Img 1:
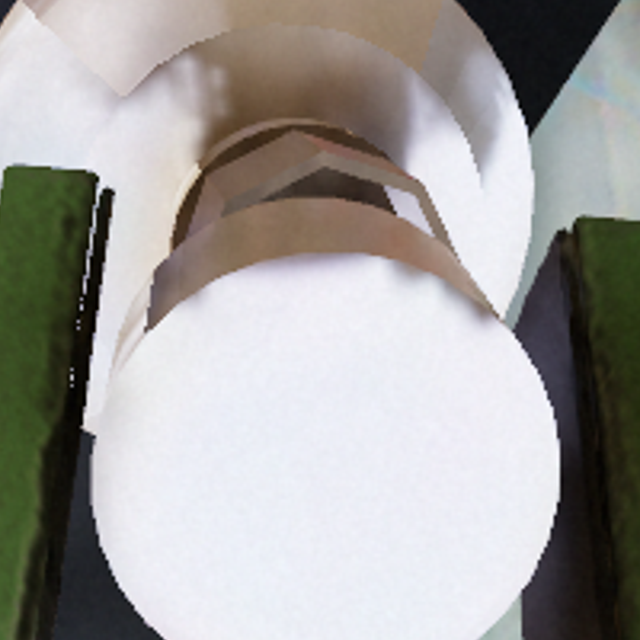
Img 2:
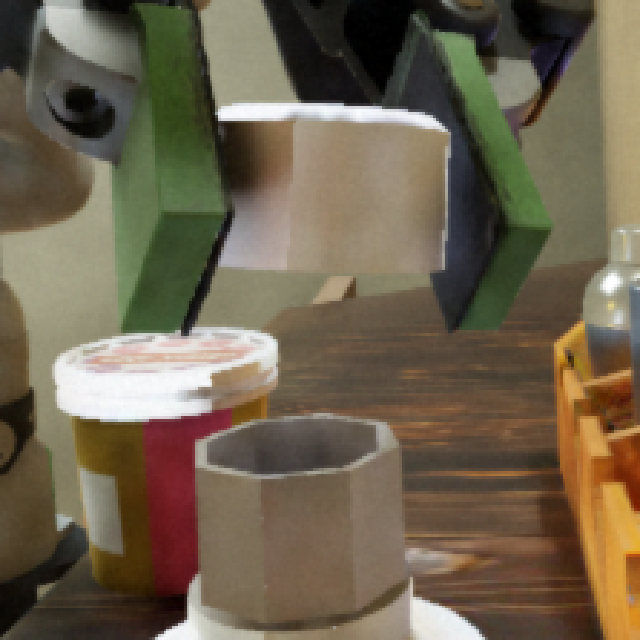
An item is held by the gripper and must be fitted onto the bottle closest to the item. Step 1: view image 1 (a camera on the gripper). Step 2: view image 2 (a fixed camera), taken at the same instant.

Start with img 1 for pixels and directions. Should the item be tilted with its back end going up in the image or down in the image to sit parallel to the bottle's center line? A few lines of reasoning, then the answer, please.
Leading end at [309, 392]
20 mm back along its center line: [329, 489]
If it were straight, that would be at [362, 477]
The difference has a component of 10.3 px down in the image
At about 13.86 px/mm, that's 10.3 / 13.86 = 0.7 mm
Its back end leans asin(0.7 / 20) = 2° that way, so its leading end points up in the image
Answer: up
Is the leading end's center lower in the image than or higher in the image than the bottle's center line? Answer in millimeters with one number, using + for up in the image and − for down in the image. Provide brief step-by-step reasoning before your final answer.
Leading end at [309, 392], bottle at [330, 291]
Gap along the axis ≈ 22.1 mm
Pushed straight on, it lands at [268, 324]
Its miss has a component of 30.6 px down in the image
Scale that way ≈ 9.98 px/mm
Offset = 30.6 / 9.98 = 3.1 mm
Answer: -3.1
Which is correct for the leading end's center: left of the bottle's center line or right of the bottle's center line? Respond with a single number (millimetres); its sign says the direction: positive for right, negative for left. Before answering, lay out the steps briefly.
Leading end at [309, 392], bottle at [330, 291]
Gap along the axis ≈ 22.1 mm
Pushed straight on, it lands at [268, 324]
Its miss has a component of 62.7 px left
Scale that way ≈ 10.08 px/mm
Offset = 62.7 / 10.08 = 6.2 mm
Answer: -6.2
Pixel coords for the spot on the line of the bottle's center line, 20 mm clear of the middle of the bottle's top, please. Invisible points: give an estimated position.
[377, 345]
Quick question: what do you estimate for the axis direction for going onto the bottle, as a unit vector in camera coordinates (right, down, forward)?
[-0.17, -0.14, 0.98]
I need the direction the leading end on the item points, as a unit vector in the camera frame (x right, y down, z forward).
[-0.05, -0.18, 0.98]
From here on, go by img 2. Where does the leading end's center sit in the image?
[322, 265]
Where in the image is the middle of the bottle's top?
[296, 442]
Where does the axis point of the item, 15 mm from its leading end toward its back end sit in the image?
[327, 154]
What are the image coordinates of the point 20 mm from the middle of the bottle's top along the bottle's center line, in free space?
[289, 289]
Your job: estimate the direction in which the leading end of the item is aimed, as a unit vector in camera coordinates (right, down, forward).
[-0.04, 1.00, -0.08]
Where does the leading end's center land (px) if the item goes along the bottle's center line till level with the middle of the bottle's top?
[329, 428]
